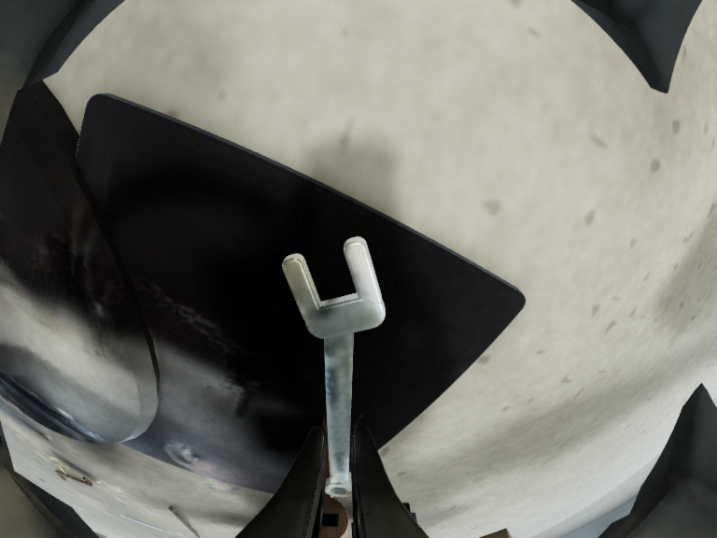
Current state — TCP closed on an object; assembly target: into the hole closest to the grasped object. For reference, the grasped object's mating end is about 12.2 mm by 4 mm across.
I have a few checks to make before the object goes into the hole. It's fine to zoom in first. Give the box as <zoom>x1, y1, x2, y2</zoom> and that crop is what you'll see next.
<zoom>280, 428, 390, 538</zoom>
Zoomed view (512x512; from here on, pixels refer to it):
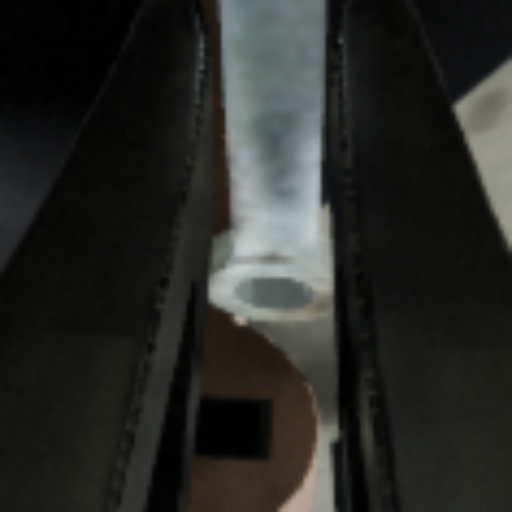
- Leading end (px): (276, 303)
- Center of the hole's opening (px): (184, 425)
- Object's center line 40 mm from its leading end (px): (272, 68)
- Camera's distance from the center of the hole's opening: 15.3 cm
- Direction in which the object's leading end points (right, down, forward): [-0.03, 0.91, 0.40]
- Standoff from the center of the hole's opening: 0.011 m
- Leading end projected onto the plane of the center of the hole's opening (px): (276, 340)
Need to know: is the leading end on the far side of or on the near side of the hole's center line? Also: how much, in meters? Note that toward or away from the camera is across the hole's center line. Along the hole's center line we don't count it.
Far side, 0.009 m
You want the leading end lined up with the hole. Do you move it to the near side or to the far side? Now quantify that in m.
Near side, 0.009 m
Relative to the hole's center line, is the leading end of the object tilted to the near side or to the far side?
Near side
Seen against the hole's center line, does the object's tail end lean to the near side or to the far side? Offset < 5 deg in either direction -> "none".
Far side
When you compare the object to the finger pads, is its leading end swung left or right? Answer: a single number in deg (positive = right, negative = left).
0
